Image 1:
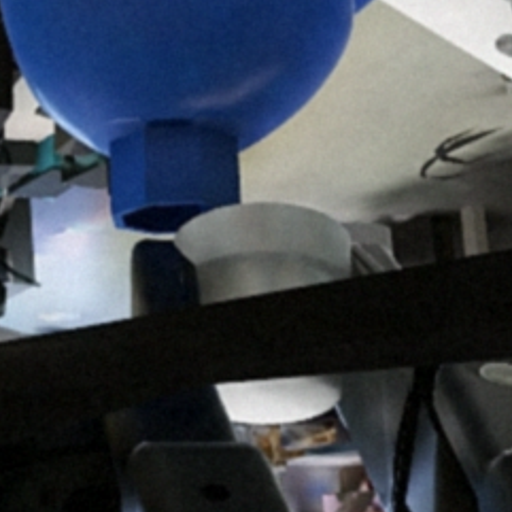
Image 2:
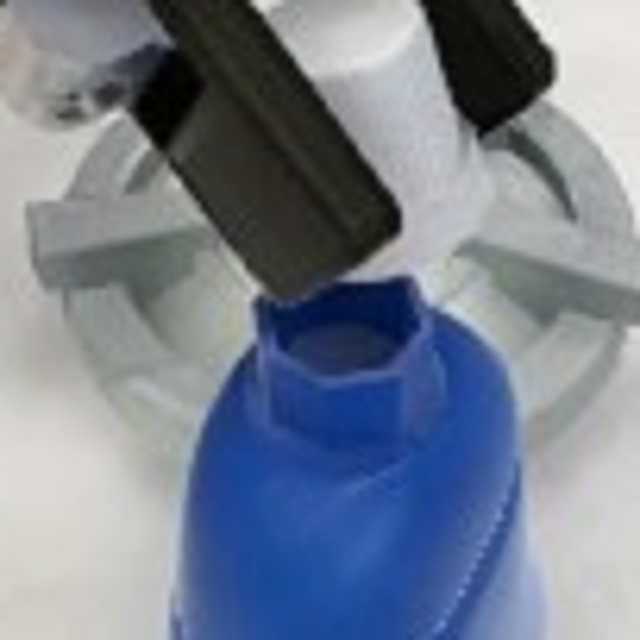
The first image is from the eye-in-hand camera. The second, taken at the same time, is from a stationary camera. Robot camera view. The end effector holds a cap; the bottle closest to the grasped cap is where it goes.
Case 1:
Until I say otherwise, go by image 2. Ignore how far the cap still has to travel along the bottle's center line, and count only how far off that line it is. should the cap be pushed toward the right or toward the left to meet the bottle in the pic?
toward the left

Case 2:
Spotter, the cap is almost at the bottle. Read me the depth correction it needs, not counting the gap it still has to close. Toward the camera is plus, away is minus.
+11.2 mm

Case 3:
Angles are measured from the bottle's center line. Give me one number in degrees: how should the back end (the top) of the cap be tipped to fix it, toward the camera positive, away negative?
+8°

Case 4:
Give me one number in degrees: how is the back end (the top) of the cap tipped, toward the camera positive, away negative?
-8°

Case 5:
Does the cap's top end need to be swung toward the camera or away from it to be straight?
The top end needs to be swung toward the camera.

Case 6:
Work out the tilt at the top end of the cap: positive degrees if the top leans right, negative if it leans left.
-13°

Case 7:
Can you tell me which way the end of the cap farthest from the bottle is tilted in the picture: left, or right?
Left
